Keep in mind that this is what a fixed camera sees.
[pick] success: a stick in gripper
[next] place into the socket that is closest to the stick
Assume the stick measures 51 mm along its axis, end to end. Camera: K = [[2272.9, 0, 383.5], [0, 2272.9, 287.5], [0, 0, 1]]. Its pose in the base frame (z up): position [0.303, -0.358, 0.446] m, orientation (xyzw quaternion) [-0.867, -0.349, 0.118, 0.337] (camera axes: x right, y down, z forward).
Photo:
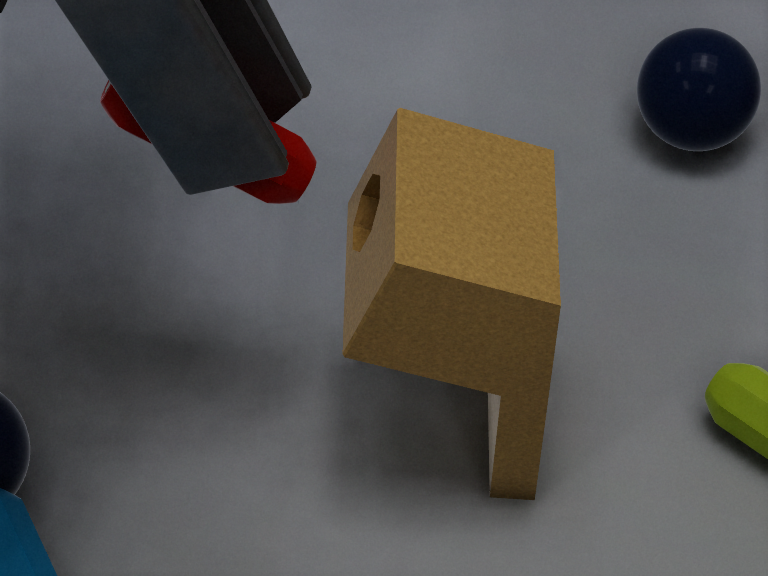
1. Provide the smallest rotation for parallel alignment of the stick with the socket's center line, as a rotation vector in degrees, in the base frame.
[8, -4, 9]

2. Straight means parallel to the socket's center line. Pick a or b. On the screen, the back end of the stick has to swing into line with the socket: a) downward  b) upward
a

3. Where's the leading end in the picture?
(305,181)

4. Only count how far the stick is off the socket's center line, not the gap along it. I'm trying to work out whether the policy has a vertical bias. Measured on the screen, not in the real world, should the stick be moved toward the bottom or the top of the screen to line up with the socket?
Bottom

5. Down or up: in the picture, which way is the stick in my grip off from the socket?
up

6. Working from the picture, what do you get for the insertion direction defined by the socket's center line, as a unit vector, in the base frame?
[0.70, 0.64, -0.32]

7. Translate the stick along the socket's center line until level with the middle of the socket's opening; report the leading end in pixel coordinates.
(365,197)

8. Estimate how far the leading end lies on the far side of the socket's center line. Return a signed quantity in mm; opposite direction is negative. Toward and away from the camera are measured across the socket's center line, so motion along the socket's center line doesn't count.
4

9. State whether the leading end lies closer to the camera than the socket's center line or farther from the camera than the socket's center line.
Farther

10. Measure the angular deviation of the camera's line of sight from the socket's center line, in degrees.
76

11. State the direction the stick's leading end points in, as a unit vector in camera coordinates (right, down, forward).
[0.87, 0.44, 0.23]

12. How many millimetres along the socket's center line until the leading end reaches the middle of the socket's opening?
15 mm

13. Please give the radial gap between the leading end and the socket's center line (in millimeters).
5
